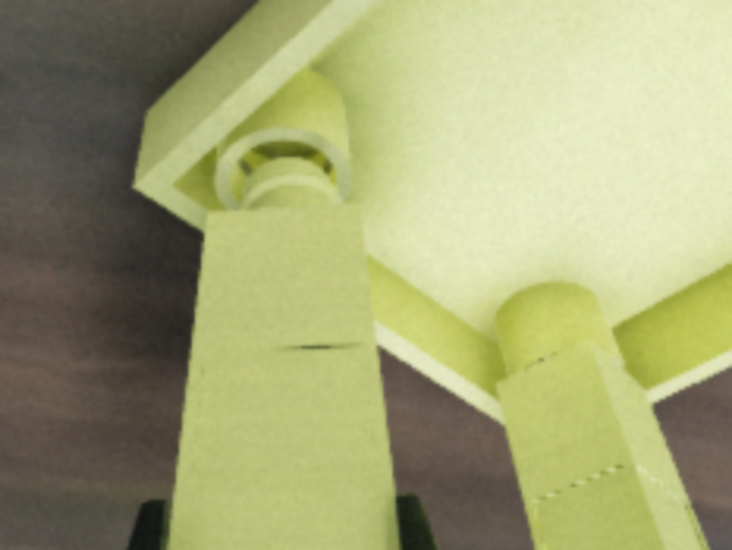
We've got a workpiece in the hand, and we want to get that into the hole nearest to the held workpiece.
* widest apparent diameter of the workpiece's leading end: 90 px
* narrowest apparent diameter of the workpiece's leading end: 72 px
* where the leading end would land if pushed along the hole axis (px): (287, 181)
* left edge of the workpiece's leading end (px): (242, 193)
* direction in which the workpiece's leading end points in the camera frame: [0.04, -0.57, 0.82]
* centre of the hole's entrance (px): (283, 182)
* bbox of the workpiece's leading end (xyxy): [243, 155, 332, 227]
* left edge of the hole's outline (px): (229, 183)
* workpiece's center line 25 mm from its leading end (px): (288, 264)
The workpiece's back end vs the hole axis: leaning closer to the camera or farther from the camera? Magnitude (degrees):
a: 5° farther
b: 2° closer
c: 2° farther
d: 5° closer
d
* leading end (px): (287, 192)
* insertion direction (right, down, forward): [0.02, -0.64, 0.77]
